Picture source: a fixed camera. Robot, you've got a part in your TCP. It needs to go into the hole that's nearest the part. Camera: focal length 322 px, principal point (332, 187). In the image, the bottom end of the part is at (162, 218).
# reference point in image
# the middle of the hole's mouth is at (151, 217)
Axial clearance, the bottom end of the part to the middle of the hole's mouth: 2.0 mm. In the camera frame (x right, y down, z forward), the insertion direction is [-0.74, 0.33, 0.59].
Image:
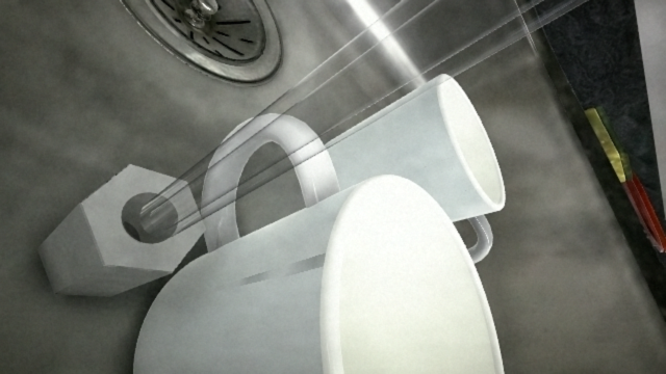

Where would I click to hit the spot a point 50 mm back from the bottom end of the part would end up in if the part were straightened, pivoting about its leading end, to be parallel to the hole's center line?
(304, 128)

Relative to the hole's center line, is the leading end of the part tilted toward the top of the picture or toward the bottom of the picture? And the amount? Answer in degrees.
Down, 1°

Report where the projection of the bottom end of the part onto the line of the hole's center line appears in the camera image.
(154, 215)

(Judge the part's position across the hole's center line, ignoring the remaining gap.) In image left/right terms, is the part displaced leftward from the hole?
No

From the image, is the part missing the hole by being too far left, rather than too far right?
No

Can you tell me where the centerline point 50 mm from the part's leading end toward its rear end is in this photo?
(301, 124)

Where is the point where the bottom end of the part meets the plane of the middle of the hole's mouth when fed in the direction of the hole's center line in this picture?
(159, 220)

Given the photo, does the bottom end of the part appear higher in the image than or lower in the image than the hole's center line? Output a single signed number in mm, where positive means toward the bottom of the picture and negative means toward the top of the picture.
0

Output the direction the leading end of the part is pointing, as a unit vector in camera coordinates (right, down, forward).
[-0.73, 0.34, 0.59]

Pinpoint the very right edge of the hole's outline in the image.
(177, 225)
